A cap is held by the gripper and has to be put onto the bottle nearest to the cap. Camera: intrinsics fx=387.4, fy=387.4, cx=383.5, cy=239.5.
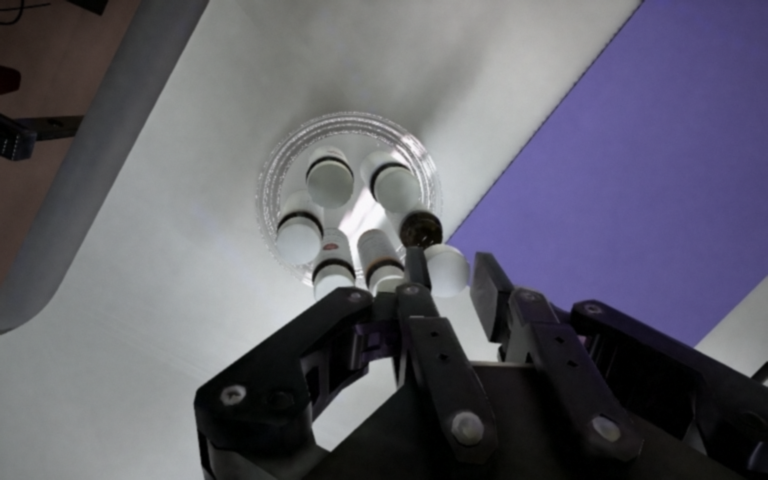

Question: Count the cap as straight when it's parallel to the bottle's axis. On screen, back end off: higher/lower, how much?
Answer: Higher, 6°
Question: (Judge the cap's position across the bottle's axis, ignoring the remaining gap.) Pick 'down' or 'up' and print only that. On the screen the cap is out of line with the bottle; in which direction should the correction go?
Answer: up
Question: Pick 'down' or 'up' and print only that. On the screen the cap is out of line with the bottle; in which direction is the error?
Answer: down
